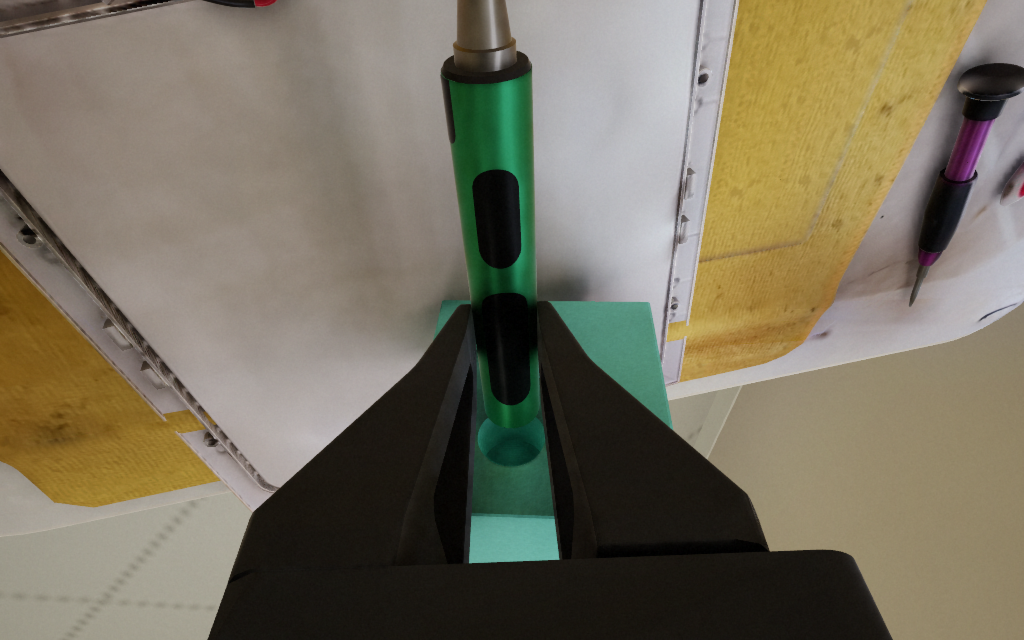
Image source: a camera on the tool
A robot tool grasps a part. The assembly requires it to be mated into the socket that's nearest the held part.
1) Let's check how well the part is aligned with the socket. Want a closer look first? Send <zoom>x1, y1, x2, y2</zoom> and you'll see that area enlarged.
<zoom>400, 270, 670, 540</zoom>
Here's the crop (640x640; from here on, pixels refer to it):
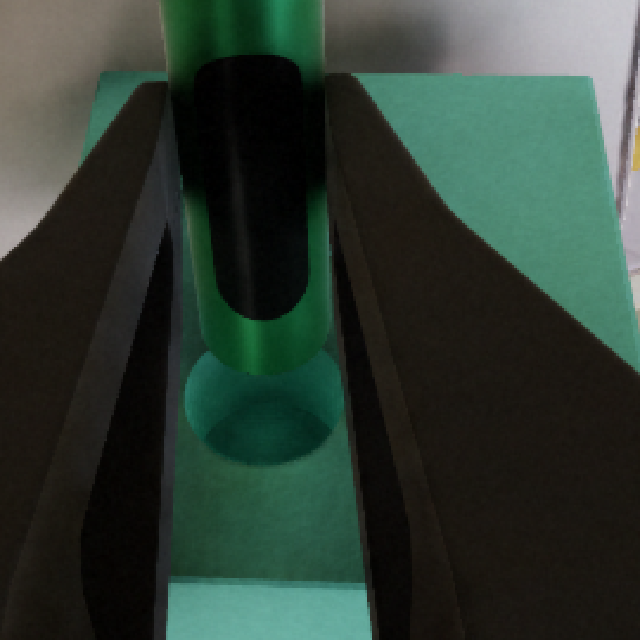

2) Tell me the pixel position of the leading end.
x=266, y=325

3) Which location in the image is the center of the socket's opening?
x=264, y=394

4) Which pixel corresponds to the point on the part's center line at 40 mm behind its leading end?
x=247, y=82

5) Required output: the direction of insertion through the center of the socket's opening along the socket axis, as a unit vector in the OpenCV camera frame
[0.04, 0.73, 0.68]

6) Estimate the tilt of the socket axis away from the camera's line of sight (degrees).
35°

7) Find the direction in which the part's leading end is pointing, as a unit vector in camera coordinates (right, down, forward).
[0.05, 0.73, 0.68]

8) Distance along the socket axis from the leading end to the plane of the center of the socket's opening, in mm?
2 mm

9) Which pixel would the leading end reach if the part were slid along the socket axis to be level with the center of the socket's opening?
x=266, y=337

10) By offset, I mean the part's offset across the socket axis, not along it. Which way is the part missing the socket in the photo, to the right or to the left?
It's missing it to the right.

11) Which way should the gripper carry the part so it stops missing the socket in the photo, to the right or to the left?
It should carry it to the left.

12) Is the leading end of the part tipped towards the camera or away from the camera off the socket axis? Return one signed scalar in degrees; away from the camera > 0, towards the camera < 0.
0

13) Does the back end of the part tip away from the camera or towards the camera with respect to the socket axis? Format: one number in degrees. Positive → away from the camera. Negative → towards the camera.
0

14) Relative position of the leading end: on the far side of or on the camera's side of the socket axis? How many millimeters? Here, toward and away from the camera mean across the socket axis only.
far side, 8 mm
